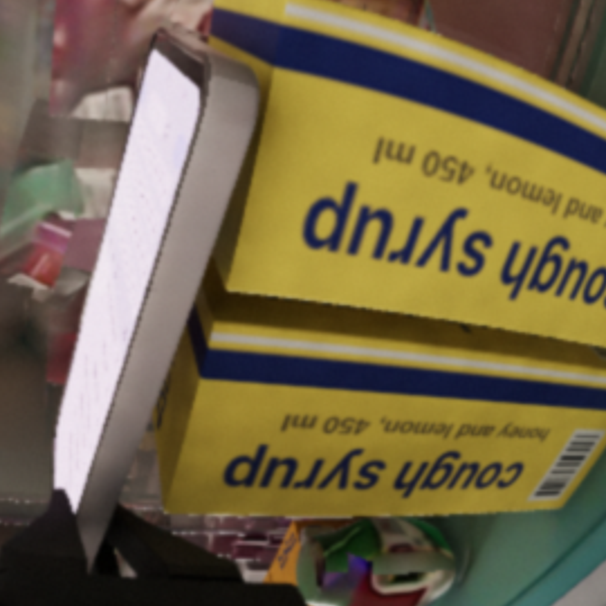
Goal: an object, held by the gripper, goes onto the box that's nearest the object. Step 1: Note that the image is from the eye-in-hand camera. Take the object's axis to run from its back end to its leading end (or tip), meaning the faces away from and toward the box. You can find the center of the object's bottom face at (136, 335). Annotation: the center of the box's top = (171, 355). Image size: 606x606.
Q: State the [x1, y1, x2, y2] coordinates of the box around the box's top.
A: [147, 209, 214, 516]
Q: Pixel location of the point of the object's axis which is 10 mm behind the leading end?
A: (102, 330)
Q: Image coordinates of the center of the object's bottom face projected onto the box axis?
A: (131, 351)
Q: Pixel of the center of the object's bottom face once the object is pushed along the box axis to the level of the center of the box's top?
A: (178, 339)
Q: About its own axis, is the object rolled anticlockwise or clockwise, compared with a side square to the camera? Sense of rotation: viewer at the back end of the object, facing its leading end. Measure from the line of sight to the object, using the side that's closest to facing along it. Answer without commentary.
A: Clockwise
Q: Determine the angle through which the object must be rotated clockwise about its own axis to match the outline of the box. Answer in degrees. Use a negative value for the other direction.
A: -2
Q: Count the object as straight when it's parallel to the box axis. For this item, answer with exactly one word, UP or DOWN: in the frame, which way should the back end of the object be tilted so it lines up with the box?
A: DOWN
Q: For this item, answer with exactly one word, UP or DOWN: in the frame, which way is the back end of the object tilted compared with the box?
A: UP
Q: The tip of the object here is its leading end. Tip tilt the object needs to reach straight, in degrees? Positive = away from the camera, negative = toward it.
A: -6°
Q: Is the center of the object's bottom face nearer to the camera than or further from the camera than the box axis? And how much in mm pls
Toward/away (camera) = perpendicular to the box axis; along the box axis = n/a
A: Can't tell exactly from this view: probably between 19 mm nearer and 3 mm nearer. A closer look or another angle would help.
